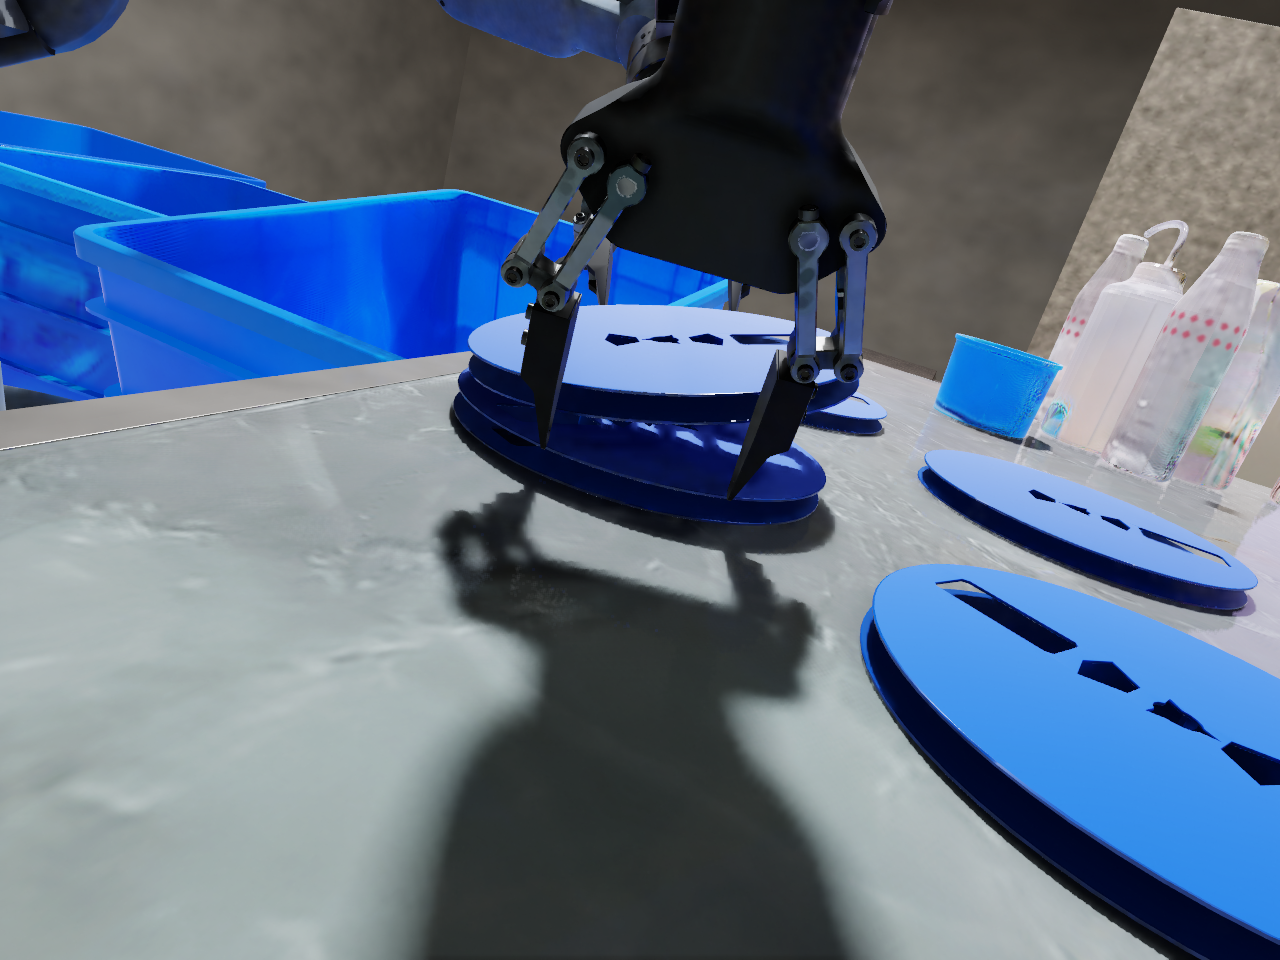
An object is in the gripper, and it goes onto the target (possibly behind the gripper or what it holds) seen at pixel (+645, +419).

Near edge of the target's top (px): (629, 476)

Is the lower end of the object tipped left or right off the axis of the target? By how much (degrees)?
13° right
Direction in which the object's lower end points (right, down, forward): [-0.04, 0.92, 0.38]
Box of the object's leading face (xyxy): [468, 325, 859, 424]
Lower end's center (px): (663, 364)
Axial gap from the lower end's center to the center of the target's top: 27.7 mm

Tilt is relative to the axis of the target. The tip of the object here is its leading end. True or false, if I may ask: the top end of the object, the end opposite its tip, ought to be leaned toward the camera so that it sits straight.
False
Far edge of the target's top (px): (656, 383)
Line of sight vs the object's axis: 76°
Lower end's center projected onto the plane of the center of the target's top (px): (647, 419)
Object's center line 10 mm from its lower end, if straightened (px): (669, 343)

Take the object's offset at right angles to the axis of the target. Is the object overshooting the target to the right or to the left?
right

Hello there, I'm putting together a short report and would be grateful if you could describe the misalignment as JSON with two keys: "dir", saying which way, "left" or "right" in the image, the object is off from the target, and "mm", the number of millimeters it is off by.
{"dir": "right", "mm": 0.8}
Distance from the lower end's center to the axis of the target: 0.9 mm
